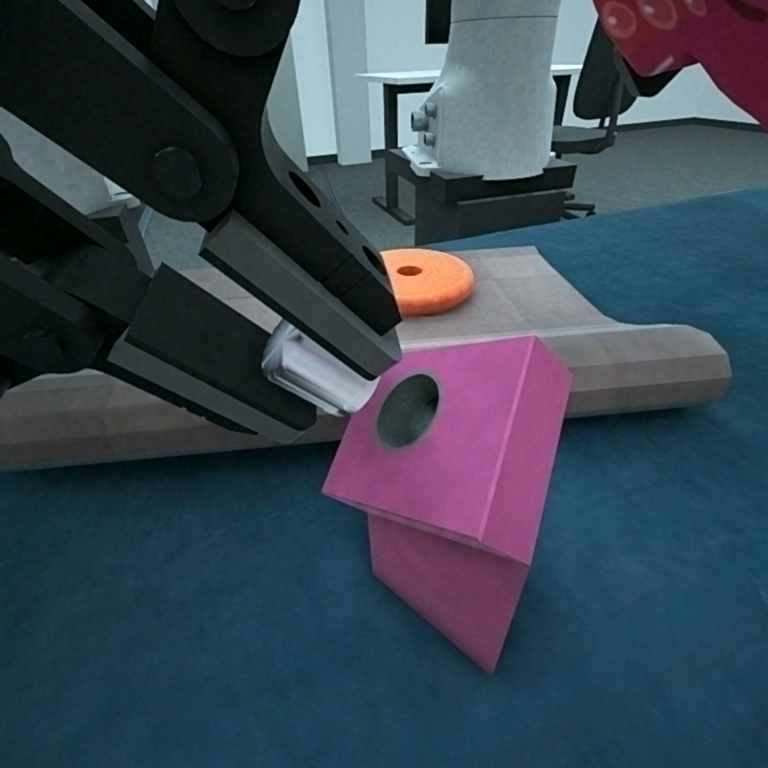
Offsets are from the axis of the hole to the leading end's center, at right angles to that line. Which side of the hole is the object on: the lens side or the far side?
the lens side

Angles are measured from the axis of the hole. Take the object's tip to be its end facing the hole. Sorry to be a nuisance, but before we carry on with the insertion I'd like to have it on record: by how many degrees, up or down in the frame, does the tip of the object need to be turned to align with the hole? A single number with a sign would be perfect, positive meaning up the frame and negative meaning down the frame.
-3°

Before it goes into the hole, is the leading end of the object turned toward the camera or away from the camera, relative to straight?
away

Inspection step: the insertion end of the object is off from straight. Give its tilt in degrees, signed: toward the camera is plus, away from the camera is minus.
-3°

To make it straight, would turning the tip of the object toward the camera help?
Yes

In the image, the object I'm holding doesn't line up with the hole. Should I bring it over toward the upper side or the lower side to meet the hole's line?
upper

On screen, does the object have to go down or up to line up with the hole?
Up
